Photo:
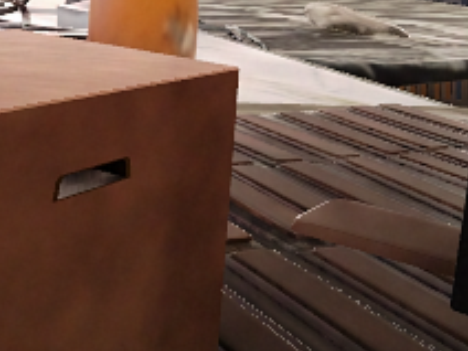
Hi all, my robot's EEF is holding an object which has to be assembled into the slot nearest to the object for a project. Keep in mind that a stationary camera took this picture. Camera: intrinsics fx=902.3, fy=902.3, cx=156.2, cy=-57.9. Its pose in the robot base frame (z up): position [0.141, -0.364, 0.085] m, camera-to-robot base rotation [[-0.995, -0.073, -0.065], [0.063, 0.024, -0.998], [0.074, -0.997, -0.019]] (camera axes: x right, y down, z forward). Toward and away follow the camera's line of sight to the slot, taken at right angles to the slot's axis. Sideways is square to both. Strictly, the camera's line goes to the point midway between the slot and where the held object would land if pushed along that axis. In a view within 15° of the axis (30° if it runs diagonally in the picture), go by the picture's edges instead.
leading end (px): (310, 210)
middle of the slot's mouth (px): (94, 177)
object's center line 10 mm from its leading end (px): (403, 235)
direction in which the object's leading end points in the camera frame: [-0.82, -0.08, 0.56]
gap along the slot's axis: 30.3 mm
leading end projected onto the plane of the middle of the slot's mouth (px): (84, 151)
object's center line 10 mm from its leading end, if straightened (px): (403, 234)
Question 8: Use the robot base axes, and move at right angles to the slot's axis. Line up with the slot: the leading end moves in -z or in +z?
-z
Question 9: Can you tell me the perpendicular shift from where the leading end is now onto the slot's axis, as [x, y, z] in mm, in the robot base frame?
[-1.5, -1.9, -3.7]
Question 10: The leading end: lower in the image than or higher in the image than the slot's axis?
higher
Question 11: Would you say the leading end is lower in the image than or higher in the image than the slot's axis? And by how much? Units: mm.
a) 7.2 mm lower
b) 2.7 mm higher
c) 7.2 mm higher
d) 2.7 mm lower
b
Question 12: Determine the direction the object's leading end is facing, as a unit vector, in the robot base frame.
[0.79, -0.62, 0.01]
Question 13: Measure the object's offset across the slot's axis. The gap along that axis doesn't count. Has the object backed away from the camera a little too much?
No
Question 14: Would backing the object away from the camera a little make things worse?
No
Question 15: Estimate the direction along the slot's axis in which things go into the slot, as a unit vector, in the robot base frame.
[0.79, -0.61, 0.00]
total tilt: 0.4°
